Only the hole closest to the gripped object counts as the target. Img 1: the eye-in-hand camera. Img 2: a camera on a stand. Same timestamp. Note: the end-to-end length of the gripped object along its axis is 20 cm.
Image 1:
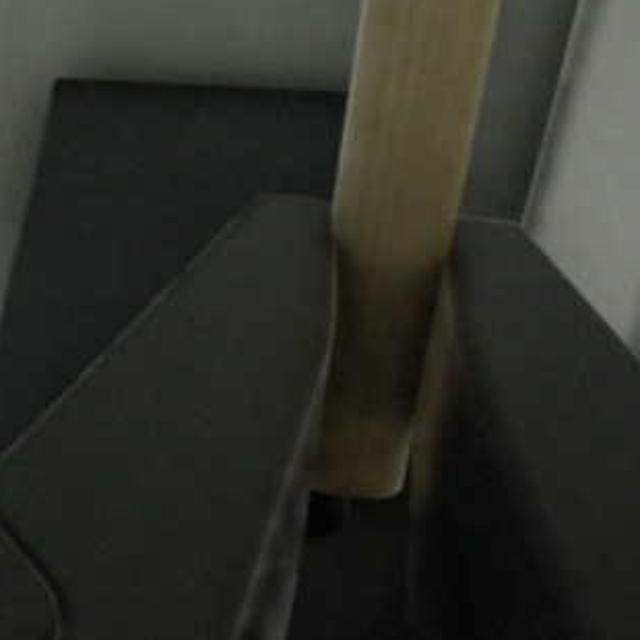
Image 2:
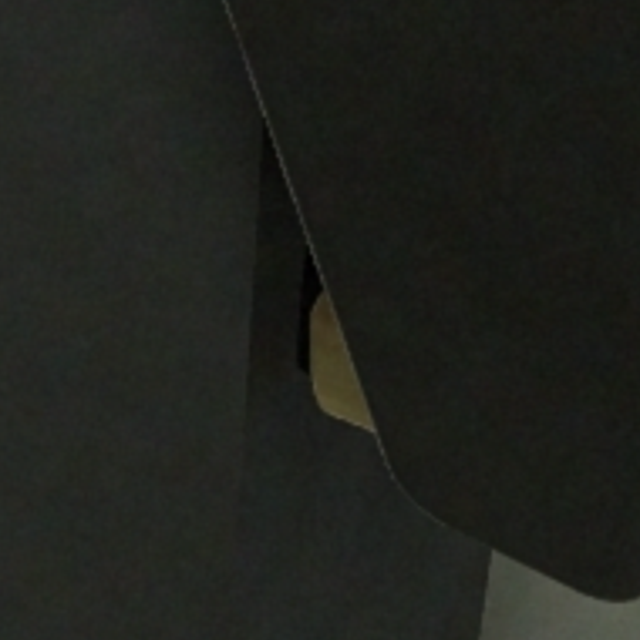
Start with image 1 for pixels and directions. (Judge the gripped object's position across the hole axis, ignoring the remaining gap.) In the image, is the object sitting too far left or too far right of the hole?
Right
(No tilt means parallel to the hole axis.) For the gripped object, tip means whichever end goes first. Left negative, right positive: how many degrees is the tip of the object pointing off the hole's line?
-4.2°
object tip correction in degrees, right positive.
4.2
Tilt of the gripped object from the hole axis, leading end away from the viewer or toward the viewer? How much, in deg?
6.7° away
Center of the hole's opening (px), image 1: (276, 482)
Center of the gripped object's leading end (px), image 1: (350, 460)
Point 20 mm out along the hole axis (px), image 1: (283, 200)
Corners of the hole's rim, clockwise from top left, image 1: (210, 425), (351, 433), (346, 541), (197, 532)
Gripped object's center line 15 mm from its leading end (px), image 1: (382, 275)
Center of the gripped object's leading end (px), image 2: (346, 327)
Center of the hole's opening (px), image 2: (353, 268)
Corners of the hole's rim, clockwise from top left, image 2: (306, 225), (413, 147), (396, 308), (293, 391)
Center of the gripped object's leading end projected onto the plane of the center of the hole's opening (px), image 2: (299, 307)
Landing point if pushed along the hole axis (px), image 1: (348, 487)
